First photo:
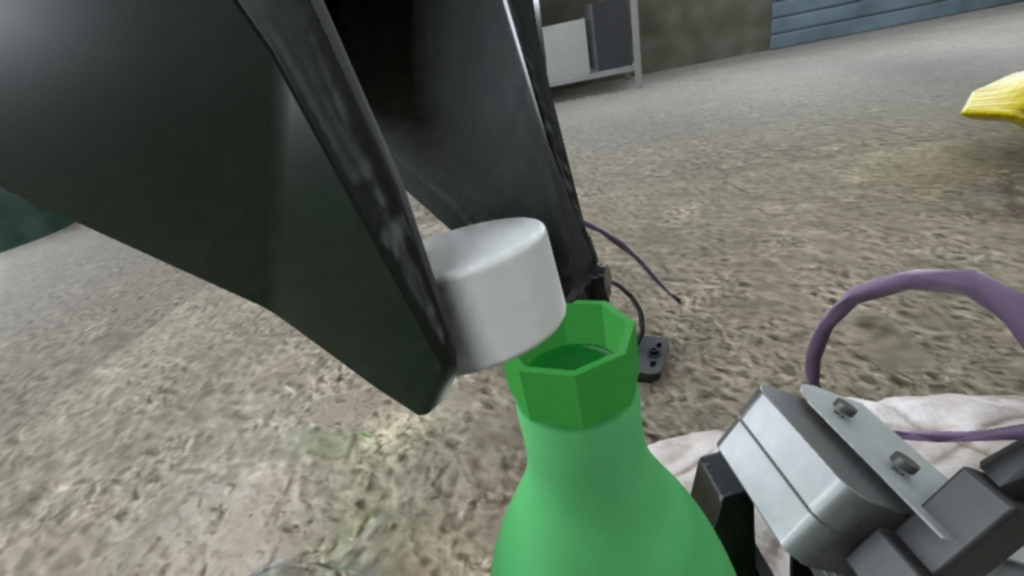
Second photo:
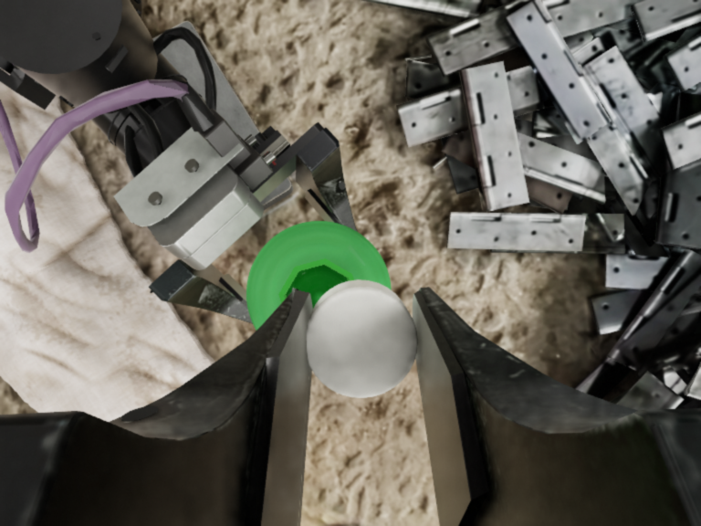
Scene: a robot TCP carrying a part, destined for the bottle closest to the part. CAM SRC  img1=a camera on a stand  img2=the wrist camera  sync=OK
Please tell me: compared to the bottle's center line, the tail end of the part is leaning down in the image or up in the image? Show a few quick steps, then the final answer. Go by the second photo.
Leading end at (359, 330)
10 mm back along its center line: (360, 338)
If it were straight, that would be at (362, 333)
The difference has a component of 5.2 px down in the image
At about 3.71 px/mm, that's 5.2 / 3.71 = 1.4 mm
Its tail end leans asin(1.4 / 10) = 8° that way, so its leading end points up in the image
=> down

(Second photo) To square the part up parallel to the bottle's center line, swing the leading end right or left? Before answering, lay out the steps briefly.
Leading end at (359, 330)
10 mm back along its center line: (360, 338)
If it were straight, that would be at (362, 333)
The difference has a component of 1.8 px left
At about 3.67 px/mm, that's 1.8 / 3.67 = 0.5 mm
Its tail end leans asin(0.5 / 10) = 3° that way, so its leading end points right
=> left

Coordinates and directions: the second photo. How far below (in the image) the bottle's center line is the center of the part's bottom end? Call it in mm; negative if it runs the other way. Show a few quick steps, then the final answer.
Leading end at (359, 330), bottle at (319, 299)
Gap along the axis ≈ 5.9 mm
Pushed straight on, it lands at (358, 328)
Its miss has a component of 29.7 px down in the image
Scale that way ≈ 3.33 px/mm
Offset = 29.7 / 3.33 = 8.9 mm
=> 8.9

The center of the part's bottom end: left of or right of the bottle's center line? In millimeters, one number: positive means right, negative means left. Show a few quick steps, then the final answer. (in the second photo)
Leading end at (359, 330), bottle at (319, 299)
Gap along the axis ≈ 5.9 mm
Pushed straight on, it lands at (358, 328)
Its miss has a component of 38.4 px right
Scale that way ≈ 3.31 px/mm
Offset = 38.4 / 3.31 = 11.6 mm
=> 11.6

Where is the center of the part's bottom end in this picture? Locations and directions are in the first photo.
(480, 329)

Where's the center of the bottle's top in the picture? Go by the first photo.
(566, 332)

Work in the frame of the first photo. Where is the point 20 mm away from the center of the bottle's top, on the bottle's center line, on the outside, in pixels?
(549, 229)

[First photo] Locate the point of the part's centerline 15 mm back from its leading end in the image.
(453, 247)

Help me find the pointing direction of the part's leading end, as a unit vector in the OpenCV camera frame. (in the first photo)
[0.27, 0.90, 0.33]

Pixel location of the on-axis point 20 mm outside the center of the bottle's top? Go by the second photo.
(319, 301)

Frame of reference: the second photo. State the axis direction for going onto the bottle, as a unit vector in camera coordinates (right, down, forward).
[-0.06, 0.04, 1.00]

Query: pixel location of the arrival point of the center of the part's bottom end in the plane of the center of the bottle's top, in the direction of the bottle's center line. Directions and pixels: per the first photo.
(488, 357)

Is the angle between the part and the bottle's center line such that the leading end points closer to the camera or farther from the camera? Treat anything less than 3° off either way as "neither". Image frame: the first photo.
closer

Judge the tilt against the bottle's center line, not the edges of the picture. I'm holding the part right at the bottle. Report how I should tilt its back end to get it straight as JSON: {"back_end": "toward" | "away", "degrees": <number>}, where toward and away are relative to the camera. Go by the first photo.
{"back_end": "toward", "degrees": 8}

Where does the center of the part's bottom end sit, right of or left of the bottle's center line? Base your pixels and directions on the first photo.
left

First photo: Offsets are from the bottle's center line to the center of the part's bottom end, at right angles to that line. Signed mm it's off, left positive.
14.4 mm

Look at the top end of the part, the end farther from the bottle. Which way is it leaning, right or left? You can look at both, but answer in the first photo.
Left
